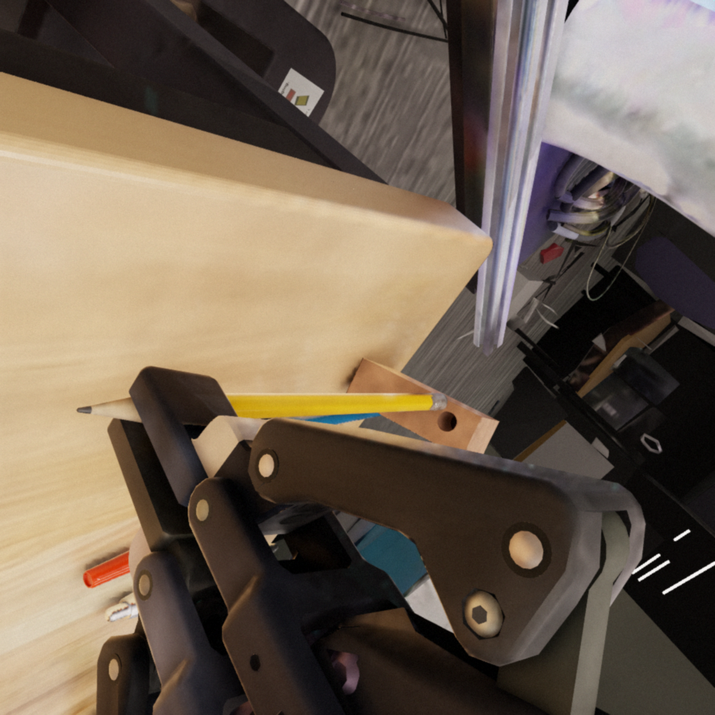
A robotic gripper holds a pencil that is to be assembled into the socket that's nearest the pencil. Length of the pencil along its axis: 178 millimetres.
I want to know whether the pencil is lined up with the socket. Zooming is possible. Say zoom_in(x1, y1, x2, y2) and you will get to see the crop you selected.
zoom_in(370, 370, 470, 470)
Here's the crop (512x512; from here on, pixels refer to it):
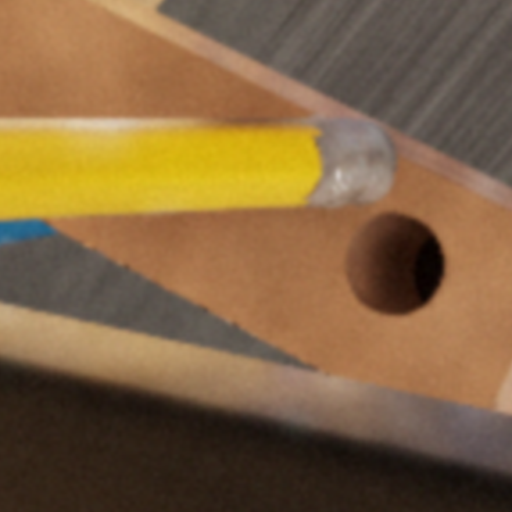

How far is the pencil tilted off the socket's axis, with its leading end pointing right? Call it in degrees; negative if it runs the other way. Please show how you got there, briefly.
Leading end at [357, 162]
50 mm back along its center line: [69, 168]
If it were straight, that would be at [186, 116]
The difference has a component of 122.2 px left
At about 12.63 px/mm, that's 122.2 / 12.63 = 9.7 mm
Its tail end leans asin(9.7 / 50) = 11° that way, so its leading end points right
Final answer: +11

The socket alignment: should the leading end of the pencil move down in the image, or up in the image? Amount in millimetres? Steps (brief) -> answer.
Leading end at [357, 162], socket at [394, 263]
Gap along the axis ≈ 11.8 mm
Pushed straight in, it lands at [390, 170]
Its miss has a component of 92.9 px up in the image
Scale that way ≈ 10.86 px/mm
Offset = 92.9 / 10.86 = 8.6 mm
Final answer: down, 8.6 mm

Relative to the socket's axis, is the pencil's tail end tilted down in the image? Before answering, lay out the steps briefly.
Leading end at [357, 162]
50 mm back along its center line: [69, 168]
If it were straight, that would be at [186, 116]
The difference has a component of 47.8 px down in the image
At about 13.3 px/mm, that's 47.8 / 13.3 = 3.6 mm
Its tail end leans asin(3.6 / 50) = 4° that way, so its leading end points up in the image
Final answer: yes
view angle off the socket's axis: 14°
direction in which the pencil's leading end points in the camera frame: [0.55, 0.05, 0.83]
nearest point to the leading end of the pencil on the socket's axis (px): [362, 258]
